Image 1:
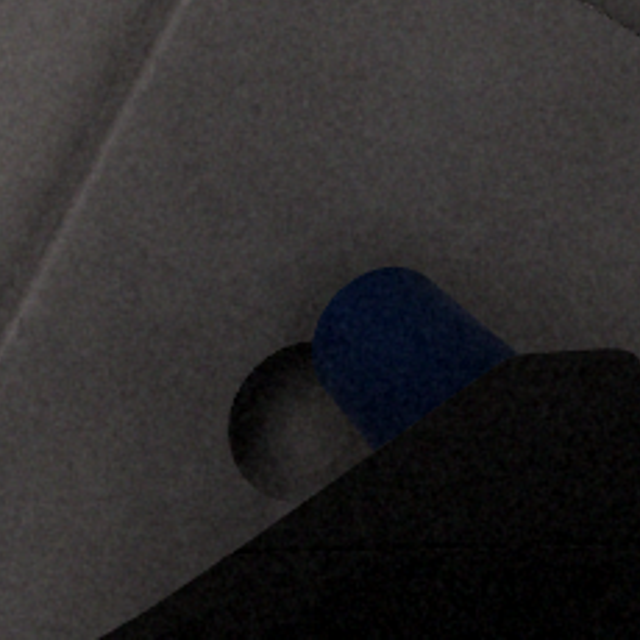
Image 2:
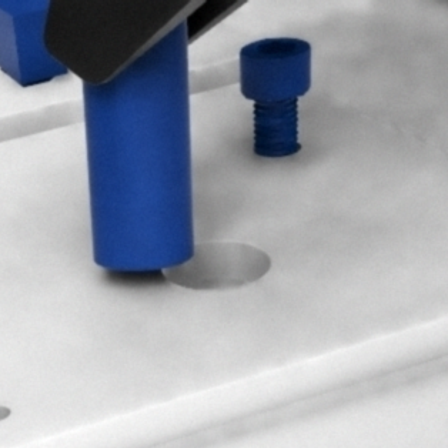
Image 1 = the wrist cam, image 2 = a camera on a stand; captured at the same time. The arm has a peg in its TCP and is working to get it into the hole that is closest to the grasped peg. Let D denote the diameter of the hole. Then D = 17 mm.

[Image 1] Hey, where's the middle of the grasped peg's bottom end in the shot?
[380, 336]
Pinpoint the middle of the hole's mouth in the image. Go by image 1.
[309, 422]
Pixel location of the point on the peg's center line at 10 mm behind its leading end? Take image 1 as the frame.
[422, 378]
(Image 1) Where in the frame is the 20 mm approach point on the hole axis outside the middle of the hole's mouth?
[364, 493]
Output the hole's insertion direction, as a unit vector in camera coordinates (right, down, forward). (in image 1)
[-0.32, -0.02, 0.95]
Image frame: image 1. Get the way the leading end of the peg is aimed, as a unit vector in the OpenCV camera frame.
[-0.43, -0.20, 0.88]
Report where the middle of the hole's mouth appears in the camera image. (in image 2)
[215, 263]
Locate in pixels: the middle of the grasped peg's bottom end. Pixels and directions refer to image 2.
[143, 259]
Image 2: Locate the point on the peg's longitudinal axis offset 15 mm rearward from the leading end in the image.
[139, 164]
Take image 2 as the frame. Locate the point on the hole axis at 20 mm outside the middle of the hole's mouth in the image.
[211, 146]
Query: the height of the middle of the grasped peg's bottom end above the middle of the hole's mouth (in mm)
3
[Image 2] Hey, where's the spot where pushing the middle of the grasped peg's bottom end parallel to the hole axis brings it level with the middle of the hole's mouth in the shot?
[145, 278]
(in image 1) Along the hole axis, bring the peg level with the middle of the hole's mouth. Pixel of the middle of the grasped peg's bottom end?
[370, 328]
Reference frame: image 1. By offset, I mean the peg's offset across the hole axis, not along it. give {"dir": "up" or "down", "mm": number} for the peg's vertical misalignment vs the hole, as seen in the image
{"dir": "up", "mm": 10}
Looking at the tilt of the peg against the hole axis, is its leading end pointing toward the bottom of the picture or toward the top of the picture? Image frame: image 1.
up
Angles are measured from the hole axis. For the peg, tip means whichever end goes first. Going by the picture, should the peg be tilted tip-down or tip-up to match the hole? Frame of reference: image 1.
tip-down
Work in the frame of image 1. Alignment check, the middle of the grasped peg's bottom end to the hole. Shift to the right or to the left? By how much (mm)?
7 mm left
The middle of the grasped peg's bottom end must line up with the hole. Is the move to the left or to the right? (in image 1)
left
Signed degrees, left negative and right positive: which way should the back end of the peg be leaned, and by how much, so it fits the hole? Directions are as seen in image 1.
-7°
